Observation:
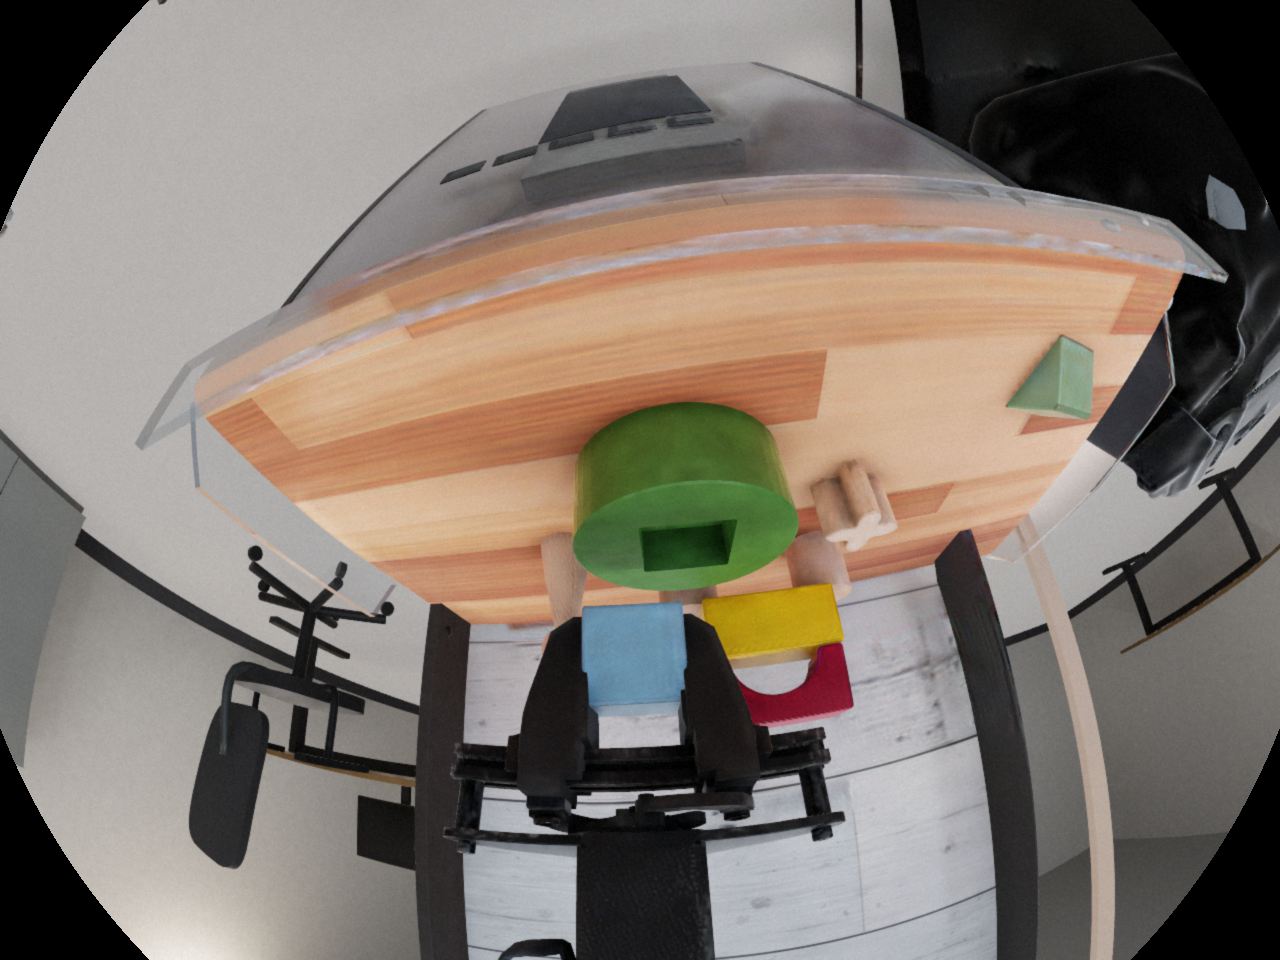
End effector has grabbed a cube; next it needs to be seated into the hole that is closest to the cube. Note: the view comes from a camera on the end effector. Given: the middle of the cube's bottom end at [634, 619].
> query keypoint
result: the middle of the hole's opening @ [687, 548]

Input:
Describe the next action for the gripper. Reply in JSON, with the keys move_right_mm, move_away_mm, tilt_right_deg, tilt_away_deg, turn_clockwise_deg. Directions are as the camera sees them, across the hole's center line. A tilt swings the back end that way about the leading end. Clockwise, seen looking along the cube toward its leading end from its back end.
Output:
{"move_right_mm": 19.3, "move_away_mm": 3.1, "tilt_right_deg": 1, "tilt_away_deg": 0, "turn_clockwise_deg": -2}
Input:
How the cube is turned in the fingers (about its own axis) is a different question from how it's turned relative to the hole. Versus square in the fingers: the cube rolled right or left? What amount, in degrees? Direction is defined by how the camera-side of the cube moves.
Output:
0°
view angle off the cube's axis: 71°
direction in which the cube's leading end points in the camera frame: [-0.04, -0.81, 0.58]
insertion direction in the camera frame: [-0.06, -0.81, 0.58]
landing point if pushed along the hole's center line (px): [630, 549]
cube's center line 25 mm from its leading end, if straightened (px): [638, 698]
